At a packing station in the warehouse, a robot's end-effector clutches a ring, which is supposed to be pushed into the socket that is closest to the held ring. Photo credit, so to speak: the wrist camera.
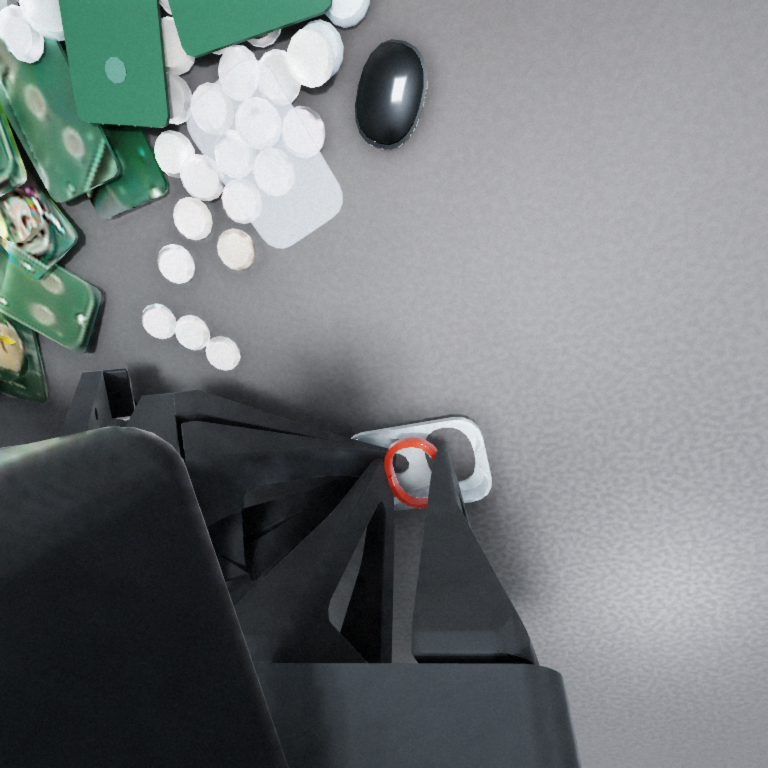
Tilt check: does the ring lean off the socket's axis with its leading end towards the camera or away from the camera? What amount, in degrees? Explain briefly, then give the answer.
Leading end at (416,470)
10 mm back along its center line: (412,486)
If it were straight, that would be at (414,486)
The difference has a component of 0.3 px towards the camera
At about 2.37 px/mm, that's 0.3 / 2.37 = 0.1 mm
Its rear end leans asin(0.1 / 10) = 1° that way, so its leading end points away from the camera
=> away, 1°
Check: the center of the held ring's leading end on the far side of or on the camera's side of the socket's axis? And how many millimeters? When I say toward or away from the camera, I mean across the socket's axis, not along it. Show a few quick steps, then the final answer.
Leading end at (416,470), socket at (417,468)
Gap along the axis ≈ 4.7 mm
Pushed straight in, it lands at (417,463)
Its miss has a component of 4.8 px towards the camera
Scale that way ≈ 2.21 px/mm
Offset = 4.8 / 2.21 = 2.2 mm
=> camera's side, 2.2 mm
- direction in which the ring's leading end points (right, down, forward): [0.21, -0.36, 0.91]
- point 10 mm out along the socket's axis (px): (414,484)
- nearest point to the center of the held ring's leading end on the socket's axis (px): (415,475)
